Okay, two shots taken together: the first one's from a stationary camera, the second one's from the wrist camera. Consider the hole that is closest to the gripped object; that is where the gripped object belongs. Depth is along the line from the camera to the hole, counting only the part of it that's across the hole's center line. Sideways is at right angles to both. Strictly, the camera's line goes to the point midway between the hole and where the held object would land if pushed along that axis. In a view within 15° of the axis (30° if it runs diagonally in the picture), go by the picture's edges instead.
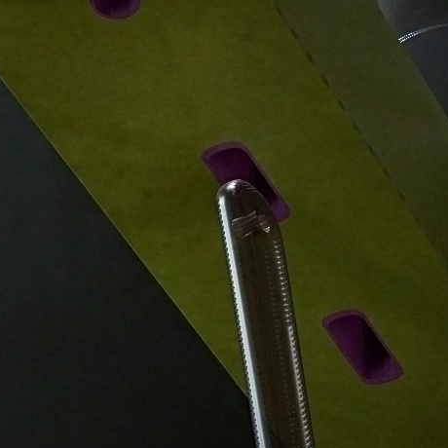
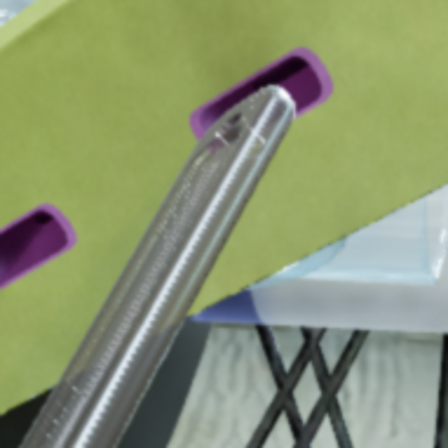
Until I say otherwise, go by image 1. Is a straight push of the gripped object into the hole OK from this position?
Not yet. Swing the gripped object's rear end 9° left and 6° to the near side, pivoting on its leading end. Turn it 4° clockwise, as seen from its rear end. Then push it straight in.
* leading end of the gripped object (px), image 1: [244, 190]
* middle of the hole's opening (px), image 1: [246, 184]
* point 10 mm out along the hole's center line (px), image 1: [245, 215]
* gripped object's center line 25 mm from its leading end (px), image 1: [257, 275]
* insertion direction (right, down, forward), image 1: [0.06, -0.74, 0.66]
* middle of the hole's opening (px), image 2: [259, 104]
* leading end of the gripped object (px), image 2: [258, 106]
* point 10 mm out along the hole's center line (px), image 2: [247, 125]
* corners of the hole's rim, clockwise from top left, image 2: [192, 115], [300, 49], [329, 93], [221, 156]
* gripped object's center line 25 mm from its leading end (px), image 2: [215, 181]
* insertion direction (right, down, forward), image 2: [0.25, -0.58, 0.77]
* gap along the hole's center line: 2.1 mm
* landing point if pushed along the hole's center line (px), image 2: [261, 102]
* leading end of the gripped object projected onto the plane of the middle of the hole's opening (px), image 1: [244, 183]
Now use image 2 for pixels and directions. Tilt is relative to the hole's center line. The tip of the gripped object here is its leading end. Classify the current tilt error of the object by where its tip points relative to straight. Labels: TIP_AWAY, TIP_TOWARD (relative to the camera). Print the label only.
TIP_TOWARD
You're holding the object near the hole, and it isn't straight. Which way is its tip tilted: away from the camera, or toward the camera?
toward
